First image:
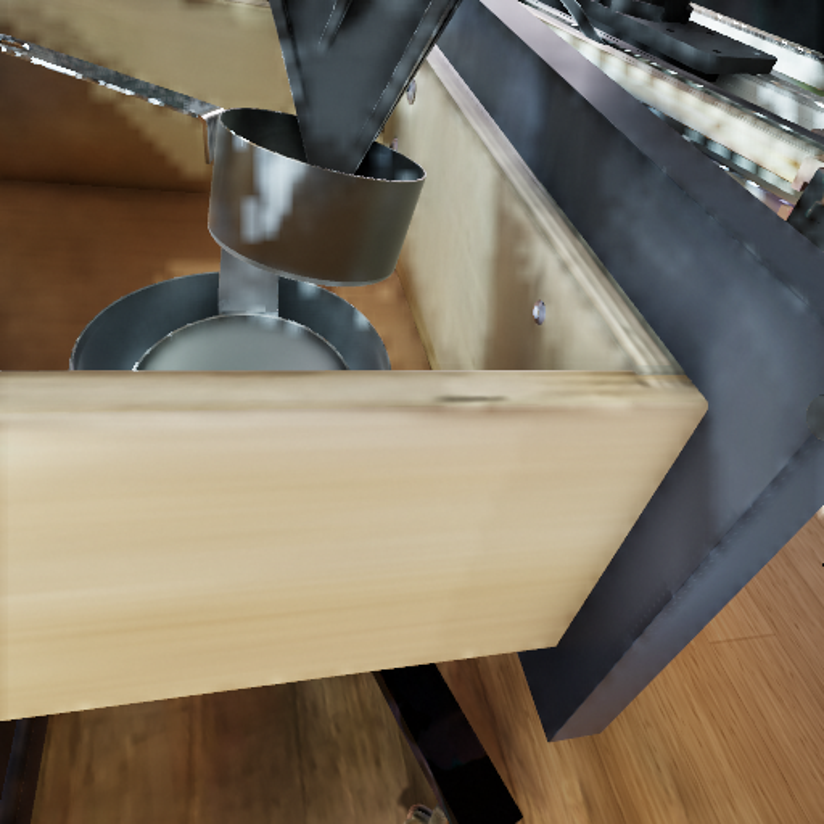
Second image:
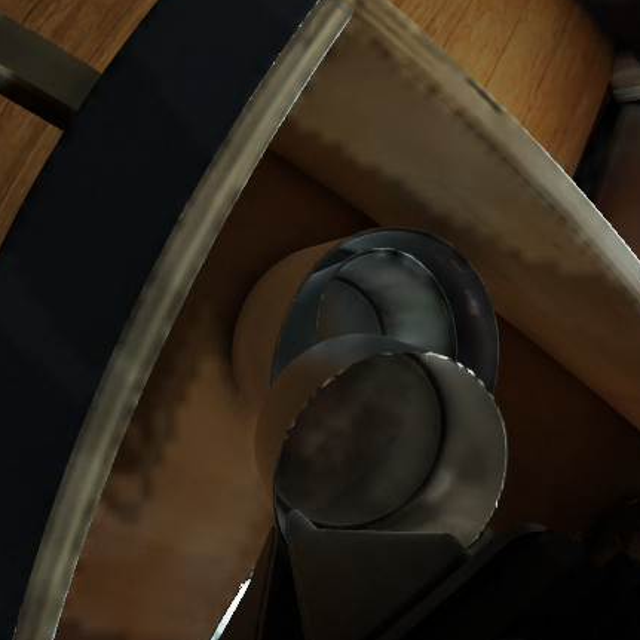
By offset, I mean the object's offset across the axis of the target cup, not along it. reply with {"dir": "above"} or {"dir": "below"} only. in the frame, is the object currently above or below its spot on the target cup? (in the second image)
{"dir": "below"}
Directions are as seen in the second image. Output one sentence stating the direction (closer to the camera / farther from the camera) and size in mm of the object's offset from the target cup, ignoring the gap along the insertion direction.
The object is 20.1 mm closer to the camera.
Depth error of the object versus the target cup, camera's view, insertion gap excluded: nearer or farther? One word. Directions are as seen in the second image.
nearer
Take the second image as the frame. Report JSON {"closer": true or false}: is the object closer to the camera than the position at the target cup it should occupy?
{"closer": true}
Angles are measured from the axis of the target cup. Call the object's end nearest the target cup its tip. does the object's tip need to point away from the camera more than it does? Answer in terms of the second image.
no
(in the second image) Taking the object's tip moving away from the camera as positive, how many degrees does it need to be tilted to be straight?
-11°
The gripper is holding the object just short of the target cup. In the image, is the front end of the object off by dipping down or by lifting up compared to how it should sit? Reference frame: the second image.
up
